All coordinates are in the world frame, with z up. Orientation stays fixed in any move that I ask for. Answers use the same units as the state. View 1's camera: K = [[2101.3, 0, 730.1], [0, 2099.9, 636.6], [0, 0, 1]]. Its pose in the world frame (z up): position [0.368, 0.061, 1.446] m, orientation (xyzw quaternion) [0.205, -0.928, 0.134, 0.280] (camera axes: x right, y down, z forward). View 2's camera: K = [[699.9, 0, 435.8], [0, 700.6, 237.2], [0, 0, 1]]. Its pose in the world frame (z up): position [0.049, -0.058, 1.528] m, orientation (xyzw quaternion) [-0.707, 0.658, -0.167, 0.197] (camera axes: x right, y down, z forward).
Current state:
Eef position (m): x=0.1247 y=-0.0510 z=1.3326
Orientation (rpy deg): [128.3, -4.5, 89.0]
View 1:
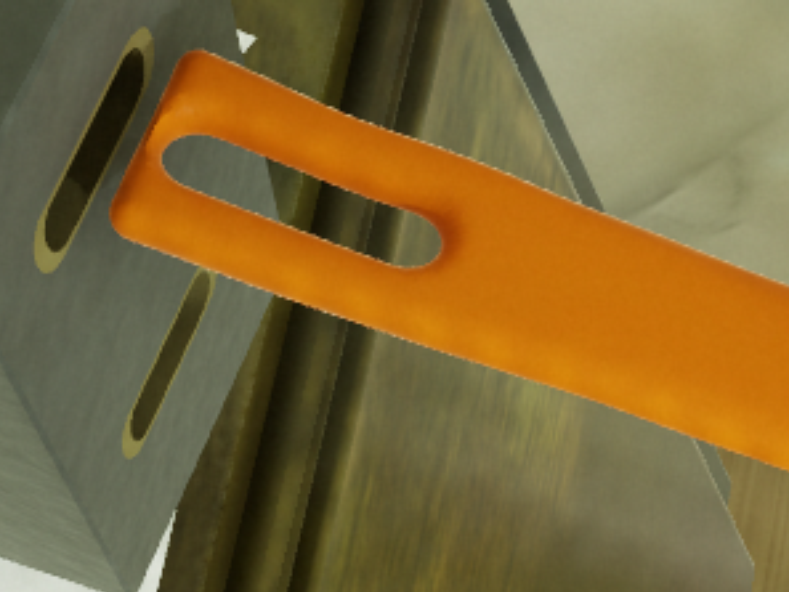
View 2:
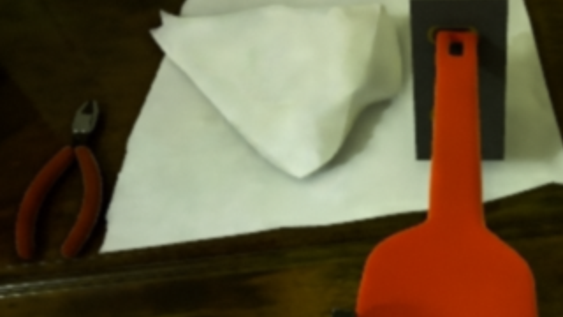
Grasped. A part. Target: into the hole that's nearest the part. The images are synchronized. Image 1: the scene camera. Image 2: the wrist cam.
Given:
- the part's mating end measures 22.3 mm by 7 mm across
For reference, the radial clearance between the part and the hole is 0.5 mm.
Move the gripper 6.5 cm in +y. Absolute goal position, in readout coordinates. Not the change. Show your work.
Now at x=0.1247 y=-0.0510 z=1.3326
Move by x=0.0000 y=0.0650 z=0.0000
x: 0.1247 + 0.0000 = 0.1247
y: -0.0510 + 0.0650 = 0.0140
z: 1.3326 + 0.0000 = 1.3326
=> x=0.1247 y=0.0140 z=1.3326
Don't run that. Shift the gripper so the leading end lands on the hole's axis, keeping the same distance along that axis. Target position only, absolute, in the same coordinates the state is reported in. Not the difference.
x=0.1244 y=-0.0483 z=1.3321
